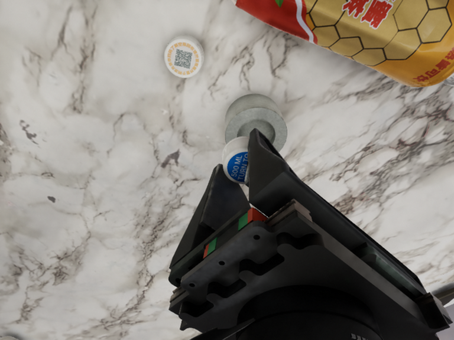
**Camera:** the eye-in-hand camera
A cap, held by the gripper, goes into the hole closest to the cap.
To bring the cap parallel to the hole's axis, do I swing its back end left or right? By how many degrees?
0°

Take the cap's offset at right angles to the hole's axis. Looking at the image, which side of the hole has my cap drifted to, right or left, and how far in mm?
Left, 11.3 mm

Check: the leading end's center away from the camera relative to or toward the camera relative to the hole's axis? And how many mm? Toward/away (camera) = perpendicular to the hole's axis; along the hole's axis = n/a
Toward, 9.2 mm

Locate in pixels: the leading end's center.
(244, 155)

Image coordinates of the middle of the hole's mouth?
(256, 136)

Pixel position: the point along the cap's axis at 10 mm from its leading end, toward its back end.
(245, 163)

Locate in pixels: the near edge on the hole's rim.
(253, 119)

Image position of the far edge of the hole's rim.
(258, 152)

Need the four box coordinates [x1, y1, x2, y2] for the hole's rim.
[236, 118, 275, 153]

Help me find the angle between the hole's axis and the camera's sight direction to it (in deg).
29°

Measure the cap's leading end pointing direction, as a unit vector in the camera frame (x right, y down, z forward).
[-0.01, -0.58, 0.81]

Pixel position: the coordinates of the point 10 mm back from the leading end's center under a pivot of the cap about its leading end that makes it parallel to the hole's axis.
(245, 163)

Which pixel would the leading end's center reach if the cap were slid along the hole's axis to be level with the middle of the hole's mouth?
(241, 129)
